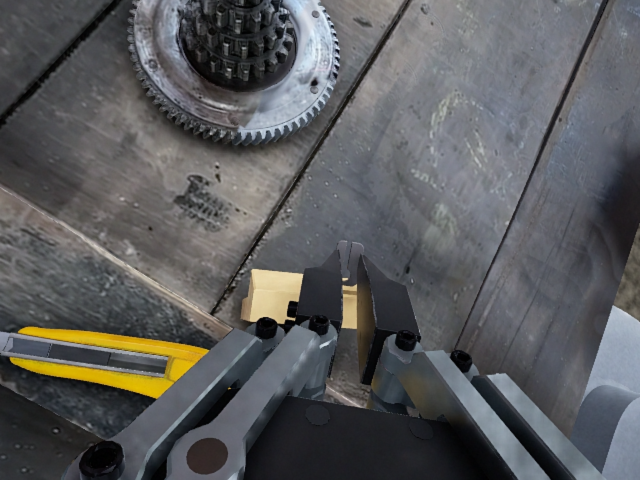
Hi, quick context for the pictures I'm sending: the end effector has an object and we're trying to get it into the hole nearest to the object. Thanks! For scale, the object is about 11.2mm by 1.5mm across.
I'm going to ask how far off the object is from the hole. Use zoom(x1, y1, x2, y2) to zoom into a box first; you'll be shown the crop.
zoom(280, 220, 380, 320)
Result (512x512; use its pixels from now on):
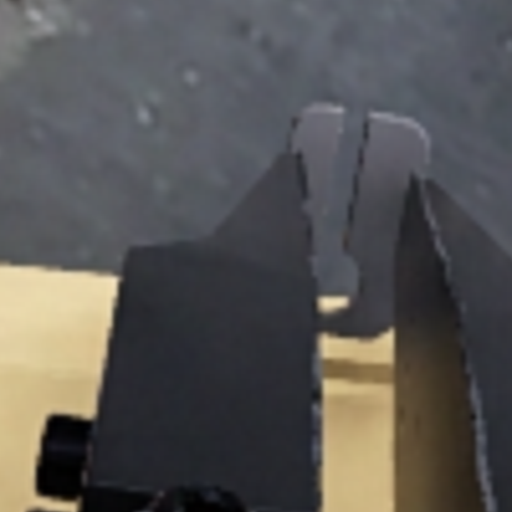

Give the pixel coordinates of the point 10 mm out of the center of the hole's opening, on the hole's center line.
(349,253)

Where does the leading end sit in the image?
(322,332)

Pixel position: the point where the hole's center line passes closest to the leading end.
(335,334)

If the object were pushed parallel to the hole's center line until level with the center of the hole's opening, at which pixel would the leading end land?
(316,367)

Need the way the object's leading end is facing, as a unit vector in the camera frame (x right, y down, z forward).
[-0.16, 0.95, 0.26]

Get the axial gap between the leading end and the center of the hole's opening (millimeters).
3 mm

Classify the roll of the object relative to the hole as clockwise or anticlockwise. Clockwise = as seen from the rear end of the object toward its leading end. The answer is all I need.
Clockwise

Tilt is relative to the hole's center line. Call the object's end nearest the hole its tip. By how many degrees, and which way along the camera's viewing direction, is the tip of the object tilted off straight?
4° away from the camera

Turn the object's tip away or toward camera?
toward

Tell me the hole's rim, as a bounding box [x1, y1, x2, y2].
[233, 349, 424, 388]

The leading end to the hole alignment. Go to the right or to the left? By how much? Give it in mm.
Right, 1 mm

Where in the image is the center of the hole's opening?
(328,368)

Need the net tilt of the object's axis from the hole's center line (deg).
4°
